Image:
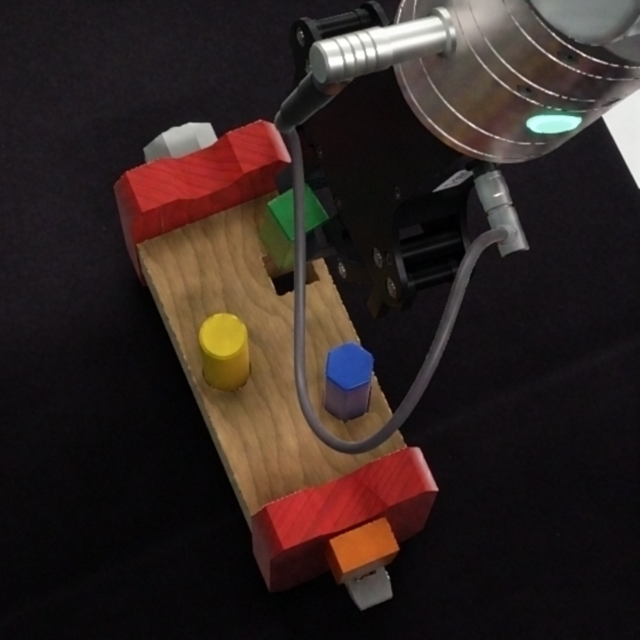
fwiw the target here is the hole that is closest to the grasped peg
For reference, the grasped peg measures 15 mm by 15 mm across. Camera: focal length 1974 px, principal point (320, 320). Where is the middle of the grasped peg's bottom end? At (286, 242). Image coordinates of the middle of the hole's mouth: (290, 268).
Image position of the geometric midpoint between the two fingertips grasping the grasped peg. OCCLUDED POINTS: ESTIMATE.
(313, 213)
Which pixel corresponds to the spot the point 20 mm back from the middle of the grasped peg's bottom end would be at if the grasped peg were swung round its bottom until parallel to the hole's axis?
(287, 223)
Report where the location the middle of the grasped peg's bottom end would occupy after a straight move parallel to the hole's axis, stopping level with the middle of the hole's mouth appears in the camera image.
(286, 248)
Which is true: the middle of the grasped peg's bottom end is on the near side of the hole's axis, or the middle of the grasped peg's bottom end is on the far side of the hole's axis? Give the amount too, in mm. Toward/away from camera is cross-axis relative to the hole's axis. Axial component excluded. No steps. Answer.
7.3 mm to the far side
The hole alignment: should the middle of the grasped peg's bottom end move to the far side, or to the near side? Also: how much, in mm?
7.3 mm to the near side
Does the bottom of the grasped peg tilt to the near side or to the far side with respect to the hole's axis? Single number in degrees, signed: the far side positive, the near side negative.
8
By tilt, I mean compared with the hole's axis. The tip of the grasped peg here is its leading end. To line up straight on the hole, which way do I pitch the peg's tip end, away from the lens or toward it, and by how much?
Toward the lens, 8°
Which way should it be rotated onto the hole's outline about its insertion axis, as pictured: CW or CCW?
CW
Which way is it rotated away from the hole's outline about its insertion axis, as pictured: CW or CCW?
CCW
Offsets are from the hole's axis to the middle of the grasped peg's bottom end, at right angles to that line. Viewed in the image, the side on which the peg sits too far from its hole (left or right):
Left
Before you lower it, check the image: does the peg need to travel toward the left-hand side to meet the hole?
No
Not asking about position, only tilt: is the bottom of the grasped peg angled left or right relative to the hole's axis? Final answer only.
Left
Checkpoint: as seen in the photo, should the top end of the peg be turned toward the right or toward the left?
left
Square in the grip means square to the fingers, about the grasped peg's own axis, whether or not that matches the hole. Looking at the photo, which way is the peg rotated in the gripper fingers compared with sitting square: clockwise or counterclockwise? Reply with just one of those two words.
counterclockwise
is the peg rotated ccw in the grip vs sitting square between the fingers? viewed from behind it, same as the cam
yes
